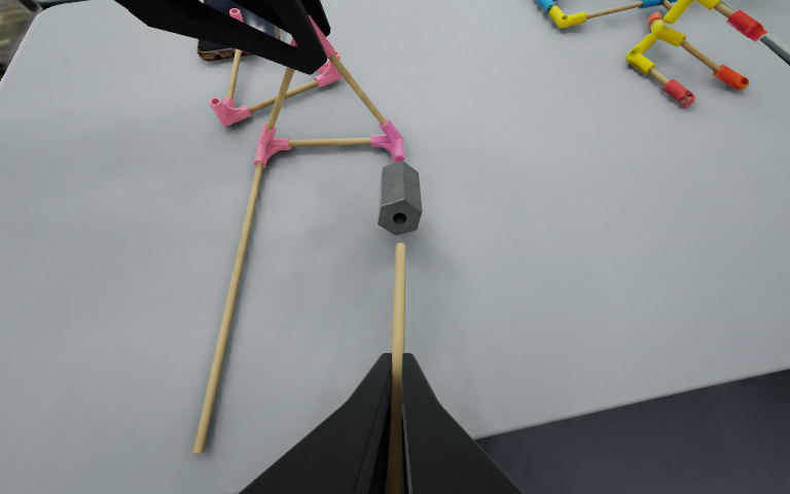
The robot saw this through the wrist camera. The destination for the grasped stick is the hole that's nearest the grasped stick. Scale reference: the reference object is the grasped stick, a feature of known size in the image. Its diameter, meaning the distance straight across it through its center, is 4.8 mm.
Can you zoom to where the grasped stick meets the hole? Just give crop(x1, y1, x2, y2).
crop(330, 190, 460, 320)
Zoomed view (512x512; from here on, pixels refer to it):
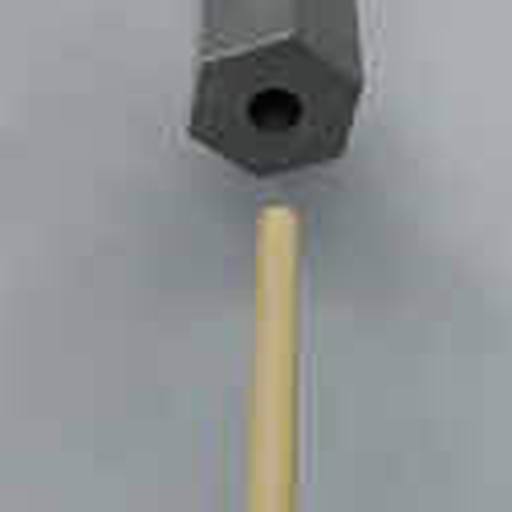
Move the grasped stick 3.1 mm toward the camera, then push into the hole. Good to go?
Yes. It's already straight, so go ahead.
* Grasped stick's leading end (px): (278, 220)
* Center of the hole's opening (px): (274, 111)
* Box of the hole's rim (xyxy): [247, 88, 301, 132]
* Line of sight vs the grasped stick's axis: 43 deg
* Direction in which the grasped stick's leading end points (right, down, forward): [0.03, -0.68, 0.73]
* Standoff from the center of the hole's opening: 16.5 mm
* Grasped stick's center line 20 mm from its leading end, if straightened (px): (281, 348)
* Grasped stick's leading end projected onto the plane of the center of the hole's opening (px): (276, 130)
